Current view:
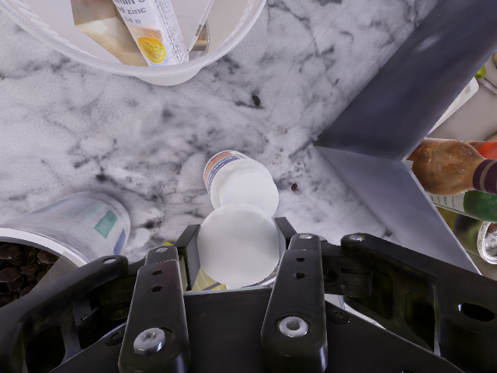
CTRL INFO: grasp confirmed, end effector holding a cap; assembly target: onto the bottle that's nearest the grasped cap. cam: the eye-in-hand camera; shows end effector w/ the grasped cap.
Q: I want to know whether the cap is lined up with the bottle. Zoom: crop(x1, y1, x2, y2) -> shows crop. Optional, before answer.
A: crop(130, 150, 300, 320)
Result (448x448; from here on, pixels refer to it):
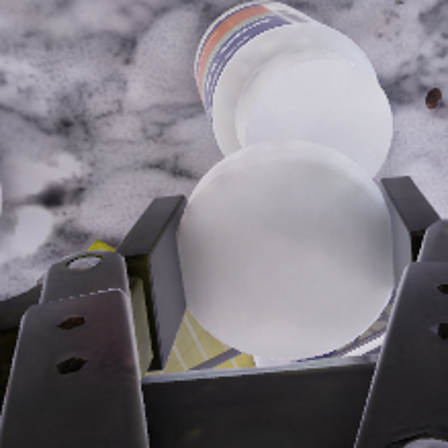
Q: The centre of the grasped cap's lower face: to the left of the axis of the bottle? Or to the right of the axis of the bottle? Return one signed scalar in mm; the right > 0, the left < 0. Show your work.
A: Leading end at (287, 239), bottle at (321, 135)
Gap along the axis ≈ 29.4 mm
Pushed straight on, it lands at (263, 188)
Its miss has a component of 58.1 px to the left
Scale that way ≈ 3.7 px/mm
Offset = 58.1 / 3.7 = 15.7 mm
Answer: -15.7
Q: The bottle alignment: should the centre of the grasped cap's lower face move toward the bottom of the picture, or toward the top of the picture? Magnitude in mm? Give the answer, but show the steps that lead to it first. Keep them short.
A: Leading end at (287, 239), bottle at (321, 135)
Gap along the axis ≈ 29.4 mm
Pushed straight on, it lands at (263, 188)
Its miss has a component of 48.1 px toward the bottom of the picture
Scale that way ≈ 3.56 px/mm
Offset = 48.1 / 3.56 = 13.5 mm
Answer: 13.5 mm up
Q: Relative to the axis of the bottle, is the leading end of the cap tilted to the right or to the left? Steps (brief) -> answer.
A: Leading end at (287, 239)
10 mm back along its center line: (286, 262)
If it were straight, that would be at (297, 261)
The difference has a component of 10.8 px to the left
At about 4.78 px/mm, that's 10.8 / 4.78 = 2.3 mm
Its back end leans asin(2.3 / 10) = 13° that way, so its leading end points to the right
Answer: Right
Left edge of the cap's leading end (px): (181, 240)
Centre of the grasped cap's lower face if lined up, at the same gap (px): (356, 175)
